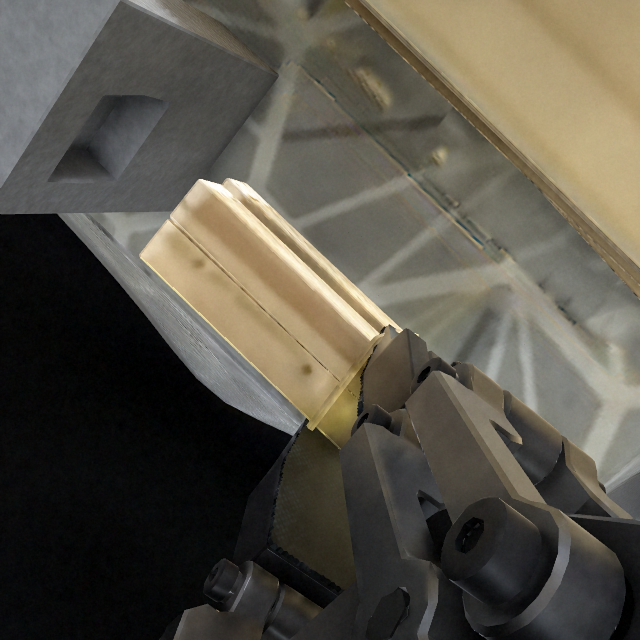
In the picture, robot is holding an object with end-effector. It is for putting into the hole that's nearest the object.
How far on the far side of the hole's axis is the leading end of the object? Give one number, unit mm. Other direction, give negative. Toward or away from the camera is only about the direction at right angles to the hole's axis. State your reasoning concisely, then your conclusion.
Leading end at (193, 216), hole at (111, 140)
Gap along the axis ≈ 32.5 mm
Pushed straight in, it lands at (102, 128)
Its miss has a component of 14.9 px towards the camera
Scale that way ≈ 2.0 px/mm
Offset = 14.9 / 2.0 = 7.4 mm
So: -7.4

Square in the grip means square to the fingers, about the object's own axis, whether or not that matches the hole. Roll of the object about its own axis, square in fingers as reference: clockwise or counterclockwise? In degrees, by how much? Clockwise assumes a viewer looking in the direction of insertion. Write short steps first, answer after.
Across its leading end, its midline runs from (161, 255) to (226, 175)
Square in the fingers, that would run from (164, 255) to (223, 175)
So it's rolled about 7° clockwise
So: clockwise, 7°

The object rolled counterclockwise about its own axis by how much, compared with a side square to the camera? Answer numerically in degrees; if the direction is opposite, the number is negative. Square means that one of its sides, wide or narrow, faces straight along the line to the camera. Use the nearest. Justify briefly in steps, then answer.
Across its leading end, its midline runs from (161, 255) to (226, 175)
Square to the camera, that would run from (156, 254) to (229, 178)
So it's rolled about 14° counterclockwise
So: 14

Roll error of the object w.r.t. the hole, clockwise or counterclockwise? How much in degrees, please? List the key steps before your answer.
Across its leading end, its midline runs from (161, 255) to (226, 175)
Matched to the hole, that would run from (163, 255) to (224, 175)
So it's rolled about 5° clockwise
So: clockwise, 5°
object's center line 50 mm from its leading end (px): (342, 357)
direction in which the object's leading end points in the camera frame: [-0.72, -0.68, 0.12]
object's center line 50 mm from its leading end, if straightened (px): (341, 358)
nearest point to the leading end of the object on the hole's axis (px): (199, 224)
